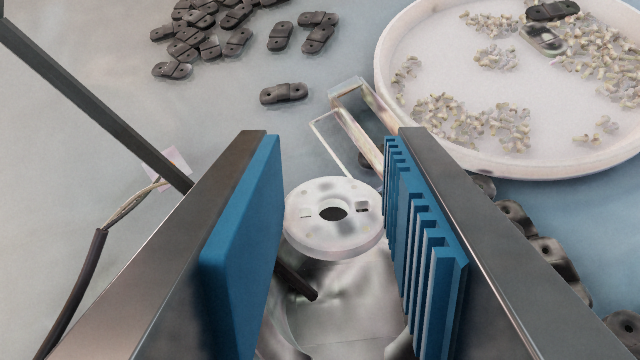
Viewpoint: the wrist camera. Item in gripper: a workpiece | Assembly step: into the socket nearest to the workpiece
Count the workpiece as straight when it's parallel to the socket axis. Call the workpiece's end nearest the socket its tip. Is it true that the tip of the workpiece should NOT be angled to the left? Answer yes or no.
yes
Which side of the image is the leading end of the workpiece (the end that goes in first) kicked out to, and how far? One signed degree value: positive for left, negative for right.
9.3°
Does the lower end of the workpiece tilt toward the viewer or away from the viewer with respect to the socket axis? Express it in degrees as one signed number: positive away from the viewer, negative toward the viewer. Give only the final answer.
-13.9
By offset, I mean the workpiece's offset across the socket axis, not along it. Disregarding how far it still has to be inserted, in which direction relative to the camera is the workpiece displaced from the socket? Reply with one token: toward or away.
away
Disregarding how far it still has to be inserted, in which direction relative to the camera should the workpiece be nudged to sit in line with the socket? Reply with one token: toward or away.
toward
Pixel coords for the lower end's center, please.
(333, 217)
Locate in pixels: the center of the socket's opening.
(338, 274)
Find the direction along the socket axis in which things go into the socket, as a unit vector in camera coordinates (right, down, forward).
[0.15, 0.54, 0.83]
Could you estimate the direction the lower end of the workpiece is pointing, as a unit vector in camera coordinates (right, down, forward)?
[0.04, 0.75, 0.66]
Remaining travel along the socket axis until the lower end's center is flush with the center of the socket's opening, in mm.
6.2 mm
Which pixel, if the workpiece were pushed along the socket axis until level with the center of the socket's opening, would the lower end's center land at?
(336, 228)
